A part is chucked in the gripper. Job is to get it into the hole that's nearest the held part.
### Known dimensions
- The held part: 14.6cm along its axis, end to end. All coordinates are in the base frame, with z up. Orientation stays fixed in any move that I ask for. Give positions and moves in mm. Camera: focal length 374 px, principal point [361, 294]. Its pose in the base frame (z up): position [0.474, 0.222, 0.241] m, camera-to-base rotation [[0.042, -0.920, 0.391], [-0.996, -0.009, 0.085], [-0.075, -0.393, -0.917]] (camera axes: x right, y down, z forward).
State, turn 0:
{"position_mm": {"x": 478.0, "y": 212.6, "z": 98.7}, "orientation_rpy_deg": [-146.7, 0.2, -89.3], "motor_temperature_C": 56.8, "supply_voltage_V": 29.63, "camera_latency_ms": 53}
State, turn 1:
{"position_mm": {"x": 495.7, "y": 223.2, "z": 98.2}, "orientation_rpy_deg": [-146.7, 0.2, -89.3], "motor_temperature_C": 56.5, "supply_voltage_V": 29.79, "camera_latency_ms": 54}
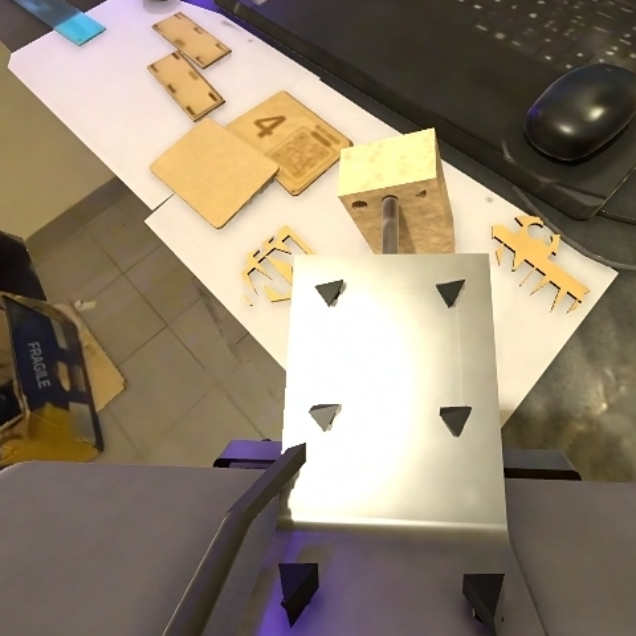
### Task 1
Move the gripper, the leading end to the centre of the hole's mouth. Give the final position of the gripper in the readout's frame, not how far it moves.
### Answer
{"x": 498.4, "y": 223.1, "z": 96.3}

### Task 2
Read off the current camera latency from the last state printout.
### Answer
54 ms

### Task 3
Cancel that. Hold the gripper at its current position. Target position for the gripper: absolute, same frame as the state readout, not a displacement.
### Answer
{"x": 495.7, "y": 223.2, "z": 98.2}
